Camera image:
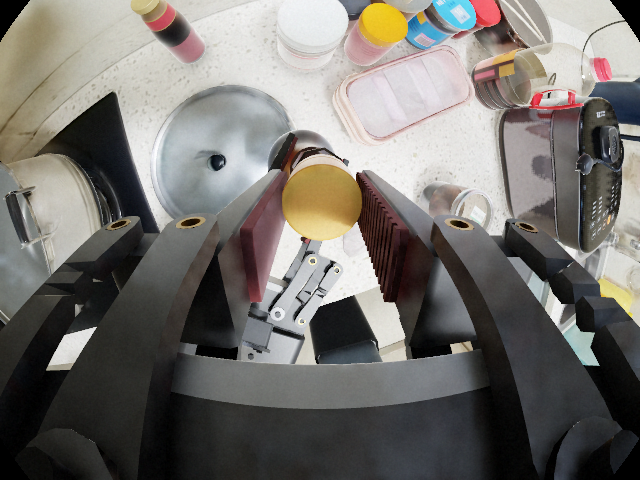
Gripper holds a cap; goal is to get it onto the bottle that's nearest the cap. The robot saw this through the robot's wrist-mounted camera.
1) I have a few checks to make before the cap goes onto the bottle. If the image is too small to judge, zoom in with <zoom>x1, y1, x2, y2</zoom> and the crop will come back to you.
<zoom>260, 110, 380, 230</zoom>
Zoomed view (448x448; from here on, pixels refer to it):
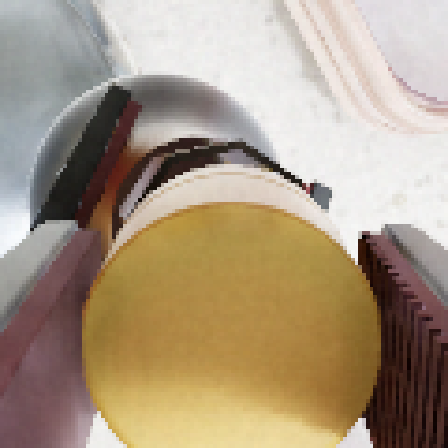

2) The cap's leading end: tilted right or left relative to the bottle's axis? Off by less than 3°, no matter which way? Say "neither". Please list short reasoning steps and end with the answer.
Leading end at [228, 280]
30 mm back along its center line: [231, 348]
If it were straight, that would be at [267, 311]
The difference has a component of 35.4 px left
At about 8.94 px/mm, that's 35.4 / 8.94 = 4.0 mm
Its tail end leans asin(4.0 / 30) = 8° that way, so its leading end points right
Final answer: Right

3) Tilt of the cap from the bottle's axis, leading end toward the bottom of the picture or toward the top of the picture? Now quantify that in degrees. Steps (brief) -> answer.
Leading end at [228, 280]
30 mm back along its center line: [231, 348]
If it were straight, that would be at [267, 311]
The difference has a component of 38.0 px toward the bottom of the picture
At about 8.9 px/mm, that's 38.0 / 8.9 = 4.3 mm
Its tail end leans asin(4.3 / 30) = 8° that way, so its leading end points toward the top of the picture
Final answer: 8° up

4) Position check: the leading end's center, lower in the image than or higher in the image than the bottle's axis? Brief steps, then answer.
Leading end at [228, 280], bottle at [223, 235]
Gap along the axis ≈ 4.9 mm
Pushed straight on, it lands at [223, 276]
Its miss has a component of 41.8 px toward the bottom of the picture
Scale that way ≈ 6.84 px/mm
Offset = 41.8 / 6.84 = 6.1 mm
Final answer: Lower
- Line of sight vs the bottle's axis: 9°
